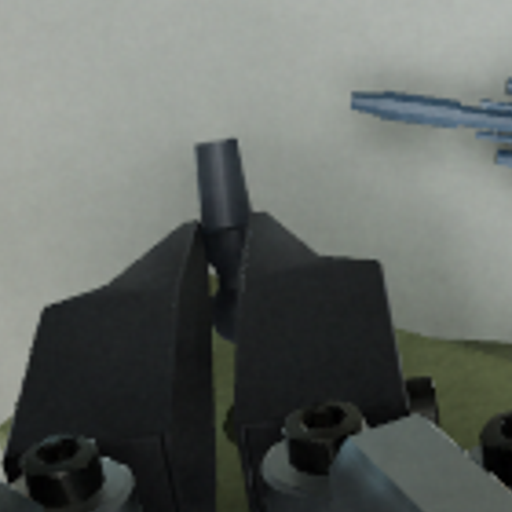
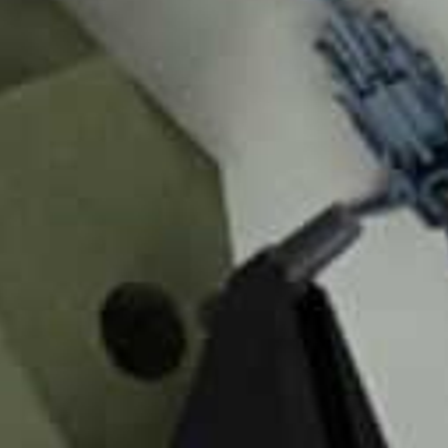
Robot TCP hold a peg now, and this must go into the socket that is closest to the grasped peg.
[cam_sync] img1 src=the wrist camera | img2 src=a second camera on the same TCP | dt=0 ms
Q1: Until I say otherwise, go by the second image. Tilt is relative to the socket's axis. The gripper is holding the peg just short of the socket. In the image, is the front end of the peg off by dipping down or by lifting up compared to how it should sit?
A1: down

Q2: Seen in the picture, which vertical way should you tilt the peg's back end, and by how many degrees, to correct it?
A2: Down, 13°
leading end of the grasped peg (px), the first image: [246, 343]

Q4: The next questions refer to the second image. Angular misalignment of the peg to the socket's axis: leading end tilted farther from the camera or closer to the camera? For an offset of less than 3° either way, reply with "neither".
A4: closer

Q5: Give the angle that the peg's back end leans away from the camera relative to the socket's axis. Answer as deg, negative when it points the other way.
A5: 22
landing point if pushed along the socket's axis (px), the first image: [280, 433]
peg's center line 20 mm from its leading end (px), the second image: [329, 234]
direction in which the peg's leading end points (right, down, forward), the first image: [0.15, 0.96, 0.22]
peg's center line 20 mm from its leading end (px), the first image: [219, 167]
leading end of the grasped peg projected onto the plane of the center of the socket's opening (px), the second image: [141, 361]
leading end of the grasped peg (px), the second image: [205, 334]

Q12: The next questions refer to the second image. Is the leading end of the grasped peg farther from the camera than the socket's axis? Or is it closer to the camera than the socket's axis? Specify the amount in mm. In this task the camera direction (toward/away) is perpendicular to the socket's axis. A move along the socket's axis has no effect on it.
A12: closer, 2.3 mm
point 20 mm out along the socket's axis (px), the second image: [239, 287]
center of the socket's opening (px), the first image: [275, 413]
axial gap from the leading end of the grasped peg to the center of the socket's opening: 13.6 mm
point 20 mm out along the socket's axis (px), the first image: [225, 279]
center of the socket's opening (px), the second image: [143, 331]

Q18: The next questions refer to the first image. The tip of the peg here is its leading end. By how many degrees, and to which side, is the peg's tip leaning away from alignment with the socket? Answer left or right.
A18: 12 degrees, left

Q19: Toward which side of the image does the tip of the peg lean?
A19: Left
